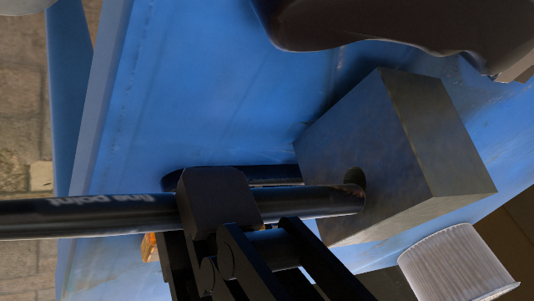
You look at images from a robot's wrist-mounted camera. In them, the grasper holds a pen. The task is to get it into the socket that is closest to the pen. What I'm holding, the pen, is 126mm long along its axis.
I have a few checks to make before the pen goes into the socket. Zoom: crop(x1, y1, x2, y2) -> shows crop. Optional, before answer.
crop(230, 120, 400, 290)
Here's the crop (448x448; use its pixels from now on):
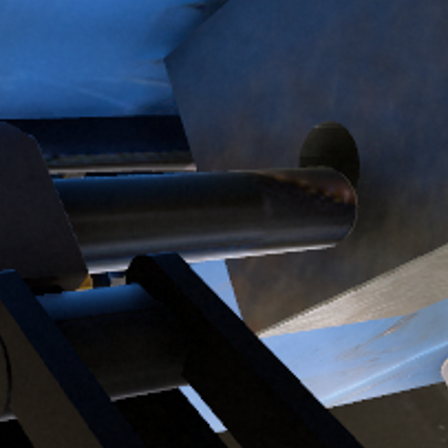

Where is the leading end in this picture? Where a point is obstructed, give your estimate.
(334, 206)

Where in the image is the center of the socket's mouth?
(328, 164)

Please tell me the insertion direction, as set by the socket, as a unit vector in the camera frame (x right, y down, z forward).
[0.84, 0.02, 0.55]

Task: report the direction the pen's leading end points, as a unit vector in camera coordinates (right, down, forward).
[0.84, 0.03, 0.55]

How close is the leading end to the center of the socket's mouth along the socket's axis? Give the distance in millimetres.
2.4 mm

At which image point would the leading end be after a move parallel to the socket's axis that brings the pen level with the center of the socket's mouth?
(346, 205)

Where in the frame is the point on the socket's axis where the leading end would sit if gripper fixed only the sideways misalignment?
(316, 164)

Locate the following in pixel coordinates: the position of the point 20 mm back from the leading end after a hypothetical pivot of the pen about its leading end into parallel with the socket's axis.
(223, 214)

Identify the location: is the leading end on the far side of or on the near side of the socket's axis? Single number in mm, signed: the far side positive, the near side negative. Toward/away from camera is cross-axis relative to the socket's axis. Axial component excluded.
-2.9

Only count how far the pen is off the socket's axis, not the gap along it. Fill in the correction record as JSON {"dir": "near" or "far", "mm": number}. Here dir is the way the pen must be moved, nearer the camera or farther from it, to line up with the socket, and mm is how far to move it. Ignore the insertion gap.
{"dir": "far", "mm": 2.9}

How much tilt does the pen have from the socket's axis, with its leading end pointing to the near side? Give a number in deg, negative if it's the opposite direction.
0

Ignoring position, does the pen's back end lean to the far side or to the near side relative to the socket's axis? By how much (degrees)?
0 degrees

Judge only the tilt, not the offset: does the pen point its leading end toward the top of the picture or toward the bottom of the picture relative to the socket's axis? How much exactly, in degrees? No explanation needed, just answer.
1 degree down

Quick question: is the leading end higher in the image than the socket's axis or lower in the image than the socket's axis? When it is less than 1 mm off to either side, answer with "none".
Lower
